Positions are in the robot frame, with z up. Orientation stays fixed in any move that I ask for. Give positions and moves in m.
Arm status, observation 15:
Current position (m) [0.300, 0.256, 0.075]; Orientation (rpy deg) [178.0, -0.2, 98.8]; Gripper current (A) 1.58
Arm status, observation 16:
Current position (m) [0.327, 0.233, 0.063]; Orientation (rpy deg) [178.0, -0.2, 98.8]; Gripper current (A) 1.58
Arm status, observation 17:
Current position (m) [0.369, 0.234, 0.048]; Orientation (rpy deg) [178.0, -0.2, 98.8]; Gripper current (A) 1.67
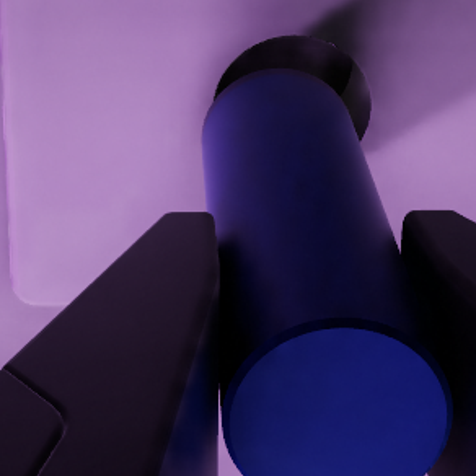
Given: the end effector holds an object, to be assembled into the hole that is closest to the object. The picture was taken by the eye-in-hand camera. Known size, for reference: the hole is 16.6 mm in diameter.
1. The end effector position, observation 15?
[0.300, 0.256, 0.075]
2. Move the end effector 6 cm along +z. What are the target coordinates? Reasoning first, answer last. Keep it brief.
Now at [0.369, 0.234, 0.048]
Move by [0.000, 0.000, 0.060]
x: 0.369 + 0.000 = 0.369
y: 0.234 + 0.000 = 0.234
z: 0.048 + 0.060 = 0.108
Final answer: [0.369, 0.234, 0.108]
